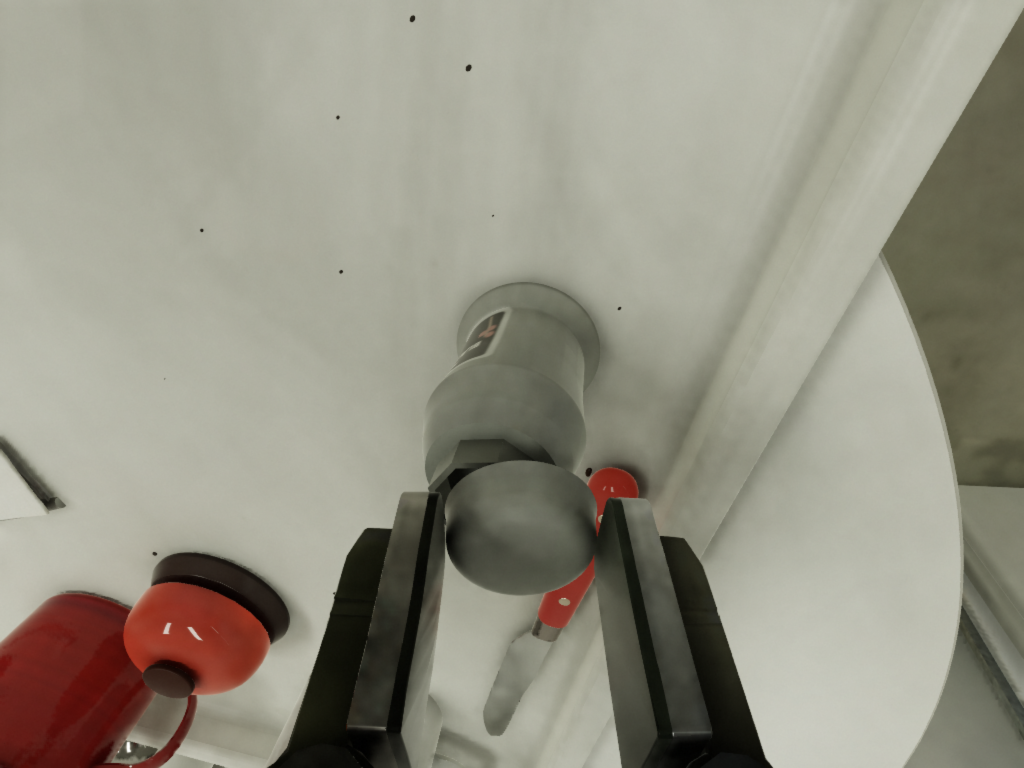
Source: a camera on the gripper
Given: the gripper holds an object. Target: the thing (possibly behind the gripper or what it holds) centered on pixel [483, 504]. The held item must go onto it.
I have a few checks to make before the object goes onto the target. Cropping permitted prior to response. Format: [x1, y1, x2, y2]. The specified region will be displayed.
[370, 300, 730, 660]
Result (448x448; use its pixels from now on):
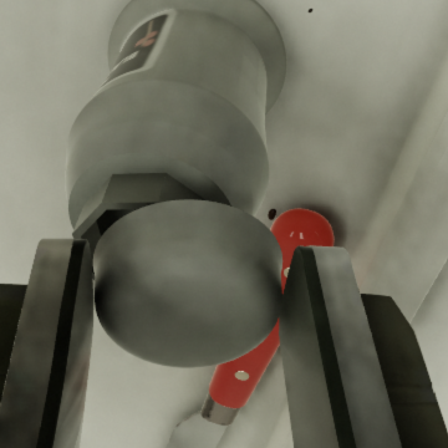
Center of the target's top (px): (141, 254)
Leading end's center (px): (187, 267)
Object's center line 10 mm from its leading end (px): (188, 321)
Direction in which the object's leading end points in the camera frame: [0.00, -0.60, 0.80]
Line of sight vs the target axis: 46.7°
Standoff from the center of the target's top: 3 mm
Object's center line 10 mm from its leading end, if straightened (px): (177, 317)
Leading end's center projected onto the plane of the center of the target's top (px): (190, 252)

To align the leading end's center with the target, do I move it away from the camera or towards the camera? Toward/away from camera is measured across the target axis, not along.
Away

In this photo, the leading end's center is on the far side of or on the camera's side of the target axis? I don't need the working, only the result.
Camera's side

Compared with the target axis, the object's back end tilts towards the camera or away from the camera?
Away

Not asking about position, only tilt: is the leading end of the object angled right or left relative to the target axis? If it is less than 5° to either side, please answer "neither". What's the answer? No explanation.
Left

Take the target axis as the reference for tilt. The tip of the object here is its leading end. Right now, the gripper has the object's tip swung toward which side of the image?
Left
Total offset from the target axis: 8 mm
